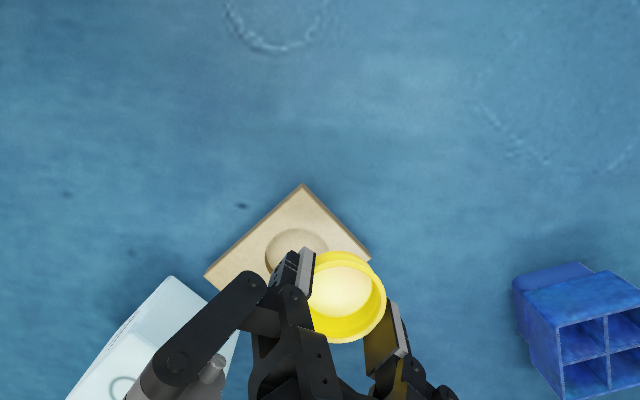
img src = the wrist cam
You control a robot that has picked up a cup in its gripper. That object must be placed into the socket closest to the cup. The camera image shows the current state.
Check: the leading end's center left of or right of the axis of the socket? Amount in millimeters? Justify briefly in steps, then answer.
Leading end at [336, 284], socket at [297, 258]
Gap along the axis ≈ 62.6 mm
Pushed straight in, it lands at [331, 239]
Its miss has a component of 34.3 px right
Scale that way ≈ 1.43 px/mm
Offset = 34.3 / 1.43 = 24.0 mm
Answer: 24.0 mm right

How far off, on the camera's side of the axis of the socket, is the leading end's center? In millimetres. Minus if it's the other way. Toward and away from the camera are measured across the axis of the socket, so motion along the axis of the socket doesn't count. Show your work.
Leading end at [336, 284], socket at [297, 258]
Gap along the axis ≈ 62.6 mm
Pushed straight in, it lands at [331, 239]
Its miss has a component of 19.3 px towards the camera
Scale that way ≈ 1.31 px/mm
Offset = 19.3 / 1.31 = 14.7 mm
Answer: 14.7
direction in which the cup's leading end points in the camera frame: [-0.02, -0.30, 0.95]
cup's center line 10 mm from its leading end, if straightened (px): [337, 294]
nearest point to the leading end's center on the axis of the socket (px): [293, 308]
